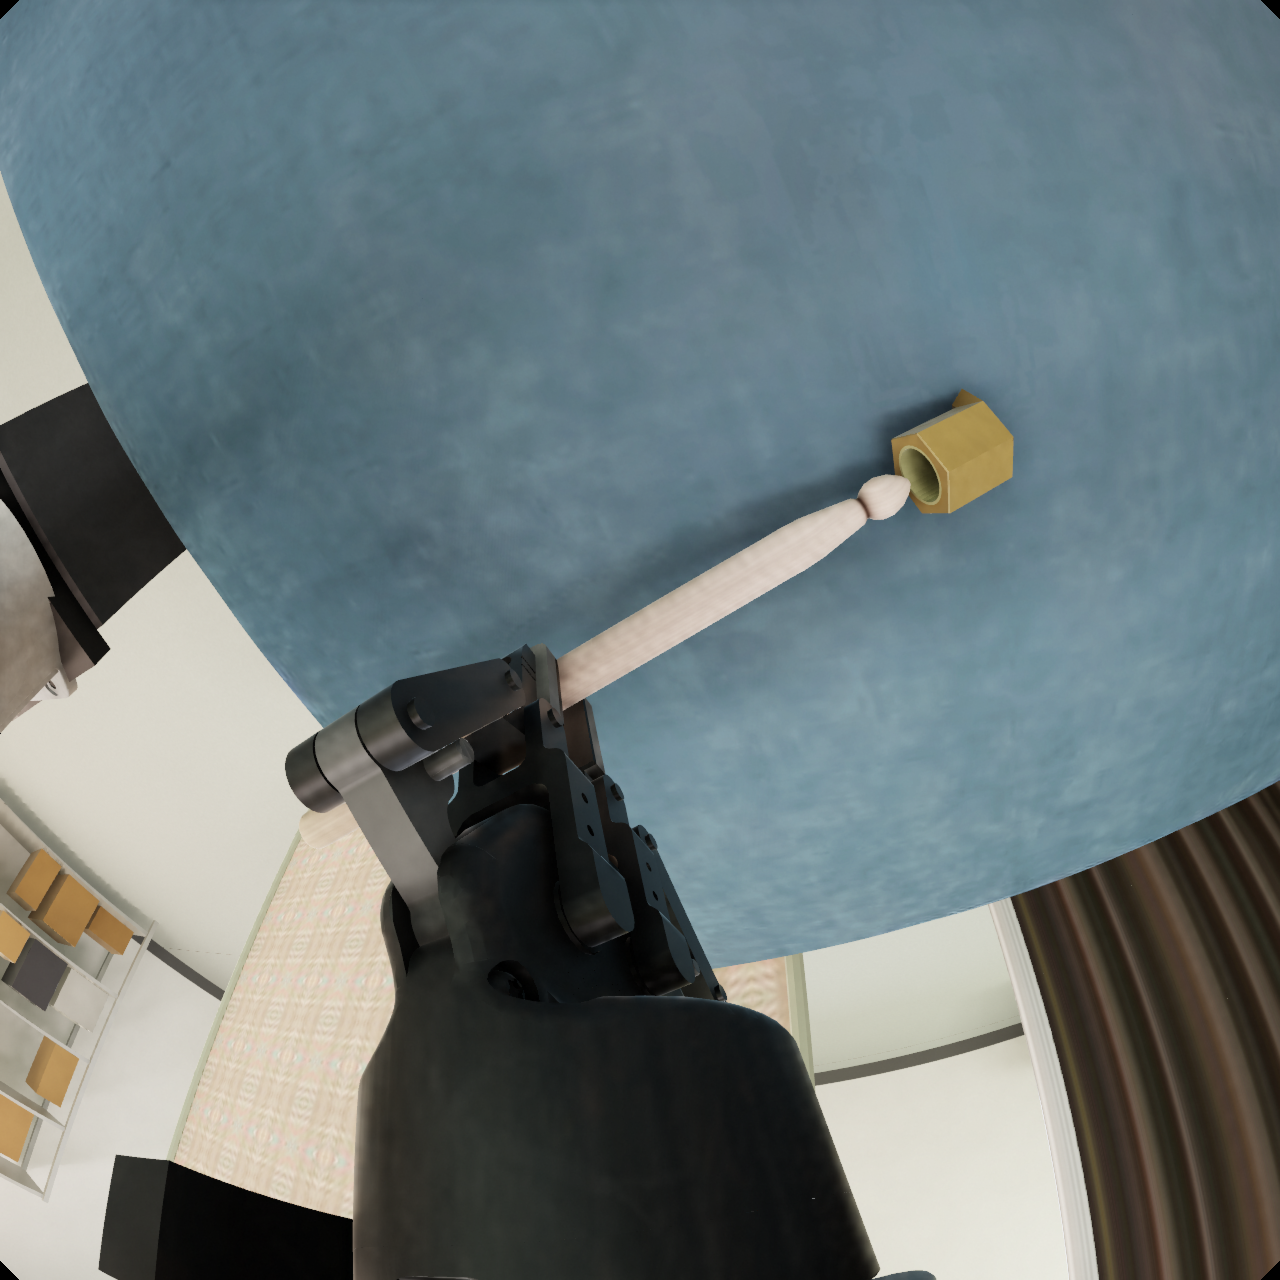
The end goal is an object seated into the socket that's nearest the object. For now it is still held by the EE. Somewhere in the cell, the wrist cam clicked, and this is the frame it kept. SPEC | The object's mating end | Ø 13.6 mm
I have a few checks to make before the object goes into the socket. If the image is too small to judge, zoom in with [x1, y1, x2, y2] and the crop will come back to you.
[800, 370, 1000, 570]
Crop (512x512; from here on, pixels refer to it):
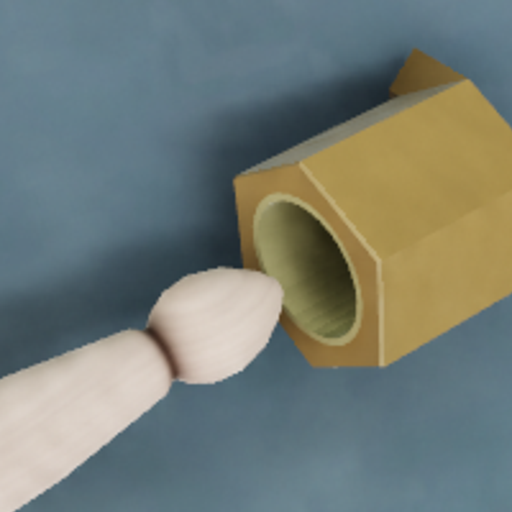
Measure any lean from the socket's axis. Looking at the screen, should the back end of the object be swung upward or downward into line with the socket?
upward
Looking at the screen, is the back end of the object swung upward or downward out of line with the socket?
downward
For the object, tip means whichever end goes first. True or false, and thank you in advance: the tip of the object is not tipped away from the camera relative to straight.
True
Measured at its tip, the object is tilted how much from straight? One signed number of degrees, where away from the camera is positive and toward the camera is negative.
-6°
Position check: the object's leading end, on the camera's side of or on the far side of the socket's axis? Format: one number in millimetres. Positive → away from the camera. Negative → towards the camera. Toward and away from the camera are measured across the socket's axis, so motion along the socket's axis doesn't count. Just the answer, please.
+7
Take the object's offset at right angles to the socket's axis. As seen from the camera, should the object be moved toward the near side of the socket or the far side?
near
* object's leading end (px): (279, 285)
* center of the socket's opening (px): (306, 270)
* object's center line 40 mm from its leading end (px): (25, 435)
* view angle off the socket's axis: 58 degrees
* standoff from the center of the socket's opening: 0 mm
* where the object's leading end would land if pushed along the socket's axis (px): (280, 284)
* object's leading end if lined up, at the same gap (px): (304, 270)
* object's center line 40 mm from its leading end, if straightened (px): (27, 419)
